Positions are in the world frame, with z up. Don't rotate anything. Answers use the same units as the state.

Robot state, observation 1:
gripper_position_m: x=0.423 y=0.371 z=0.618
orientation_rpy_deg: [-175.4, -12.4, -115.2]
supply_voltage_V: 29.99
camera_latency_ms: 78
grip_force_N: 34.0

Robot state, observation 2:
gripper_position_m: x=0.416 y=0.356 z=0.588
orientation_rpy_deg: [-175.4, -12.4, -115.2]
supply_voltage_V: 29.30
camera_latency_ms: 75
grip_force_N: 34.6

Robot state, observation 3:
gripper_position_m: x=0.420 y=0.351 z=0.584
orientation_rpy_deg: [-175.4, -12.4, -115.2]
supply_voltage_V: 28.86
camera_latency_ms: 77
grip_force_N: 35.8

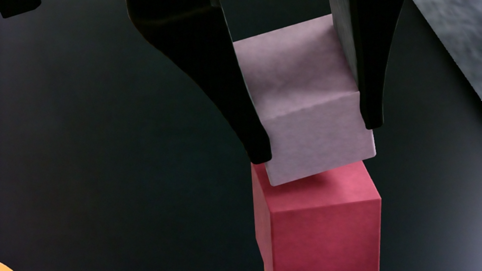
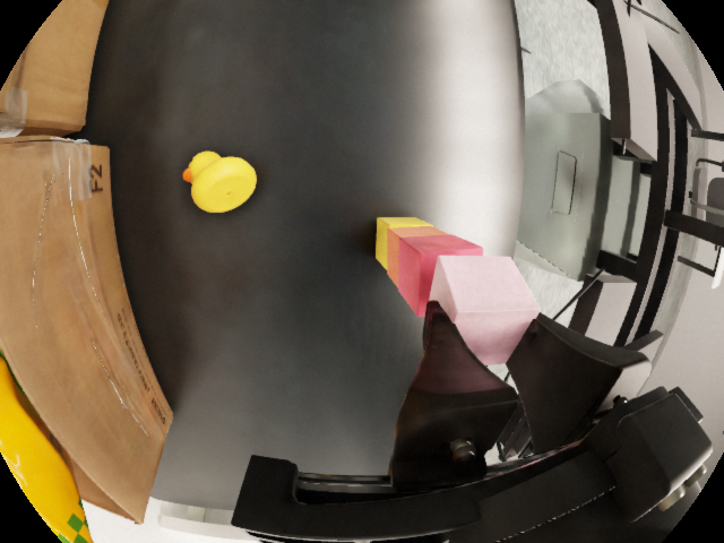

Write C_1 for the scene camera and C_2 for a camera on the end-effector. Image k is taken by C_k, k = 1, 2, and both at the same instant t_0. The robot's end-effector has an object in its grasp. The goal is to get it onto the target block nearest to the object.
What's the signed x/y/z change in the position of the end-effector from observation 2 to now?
x=0.004 y=-0.005 z=-0.004

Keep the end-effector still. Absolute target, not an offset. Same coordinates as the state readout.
x=0.420 y=0.351 z=0.584
